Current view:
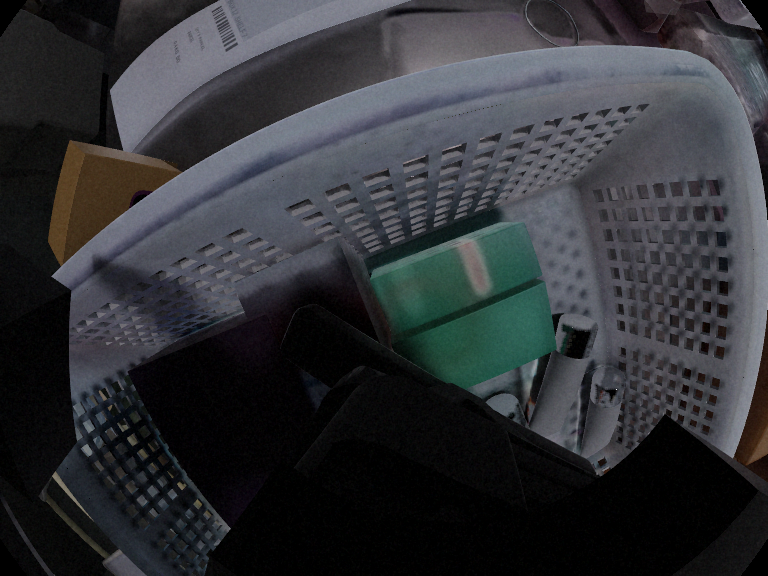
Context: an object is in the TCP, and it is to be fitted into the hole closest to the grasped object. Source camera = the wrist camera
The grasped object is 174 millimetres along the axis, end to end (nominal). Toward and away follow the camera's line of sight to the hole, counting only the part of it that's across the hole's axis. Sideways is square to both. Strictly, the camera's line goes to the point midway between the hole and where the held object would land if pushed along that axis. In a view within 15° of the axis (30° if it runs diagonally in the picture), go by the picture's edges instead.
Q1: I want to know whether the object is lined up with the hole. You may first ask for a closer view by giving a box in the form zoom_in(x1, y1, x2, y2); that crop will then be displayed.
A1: zoom_in(40, 120, 380, 460)
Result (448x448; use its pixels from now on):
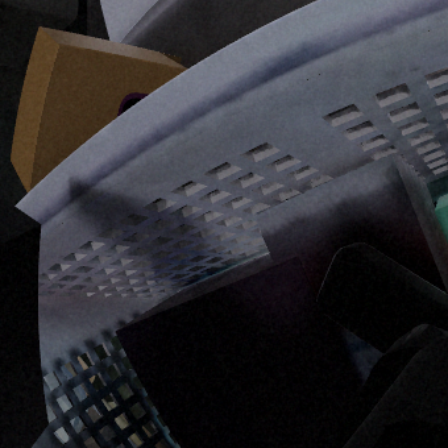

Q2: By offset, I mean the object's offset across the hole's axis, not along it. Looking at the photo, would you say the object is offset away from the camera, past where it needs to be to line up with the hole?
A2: Yes

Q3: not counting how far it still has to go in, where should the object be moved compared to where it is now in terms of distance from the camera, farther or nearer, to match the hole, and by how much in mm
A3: nearer, 3.2 mm
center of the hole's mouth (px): (134, 126)
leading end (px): (333, 271)
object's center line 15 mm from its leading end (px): (373, 298)
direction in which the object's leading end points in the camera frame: [-0.86, -0.49, 0.16]
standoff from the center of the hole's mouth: 110.5 mm
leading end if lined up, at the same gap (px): (327, 274)
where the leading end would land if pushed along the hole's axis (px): (140, 127)
